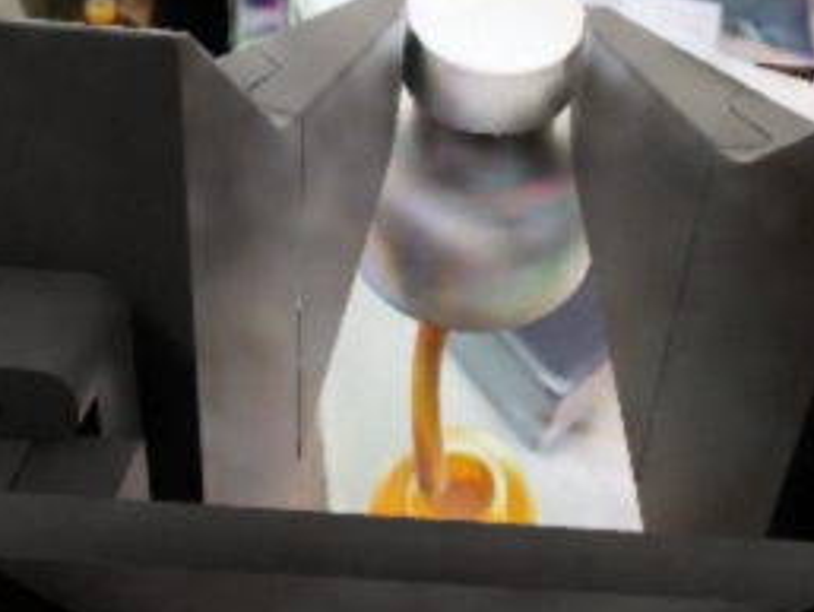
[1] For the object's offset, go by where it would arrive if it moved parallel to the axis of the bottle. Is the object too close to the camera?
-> Yes.
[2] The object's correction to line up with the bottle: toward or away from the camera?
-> Away
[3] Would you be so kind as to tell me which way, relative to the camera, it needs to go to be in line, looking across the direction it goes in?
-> Away from the camera
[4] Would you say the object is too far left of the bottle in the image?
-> Yes
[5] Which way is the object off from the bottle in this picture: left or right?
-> left
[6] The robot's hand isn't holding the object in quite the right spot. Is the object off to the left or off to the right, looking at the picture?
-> It's off to the left.
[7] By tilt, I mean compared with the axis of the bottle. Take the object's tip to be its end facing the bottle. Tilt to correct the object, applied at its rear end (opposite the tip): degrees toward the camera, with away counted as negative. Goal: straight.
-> 7°
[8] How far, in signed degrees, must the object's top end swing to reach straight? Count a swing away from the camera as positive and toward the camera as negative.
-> -7°
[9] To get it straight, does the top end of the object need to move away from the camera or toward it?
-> Toward
